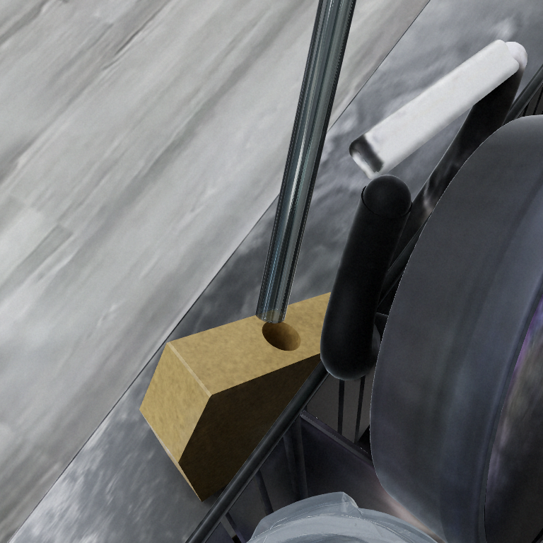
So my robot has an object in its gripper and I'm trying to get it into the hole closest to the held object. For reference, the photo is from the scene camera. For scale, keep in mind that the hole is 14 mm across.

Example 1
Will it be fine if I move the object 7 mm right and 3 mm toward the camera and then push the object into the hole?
No. Swing the object's back end 13° right and 7° toward the camera, pivoting on its leading end. Then make that move, and guide it straight in.

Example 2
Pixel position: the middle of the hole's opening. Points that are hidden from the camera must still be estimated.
(281, 335)

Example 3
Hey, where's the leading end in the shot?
(270, 315)

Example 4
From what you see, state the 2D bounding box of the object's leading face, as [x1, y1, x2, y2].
[255, 307, 284, 323]

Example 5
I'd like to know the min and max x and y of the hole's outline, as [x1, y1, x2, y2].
[261, 320, 300, 350]

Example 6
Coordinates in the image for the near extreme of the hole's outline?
(275, 347)

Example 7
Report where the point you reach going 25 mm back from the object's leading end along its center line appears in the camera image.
(284, 249)

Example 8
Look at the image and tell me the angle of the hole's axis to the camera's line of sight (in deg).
51°

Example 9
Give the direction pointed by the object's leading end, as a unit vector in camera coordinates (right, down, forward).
[-0.18, 0.88, 0.45]

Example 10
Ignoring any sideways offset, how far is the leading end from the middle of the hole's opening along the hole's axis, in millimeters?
3 mm

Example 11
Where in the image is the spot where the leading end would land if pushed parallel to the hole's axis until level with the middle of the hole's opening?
(267, 320)
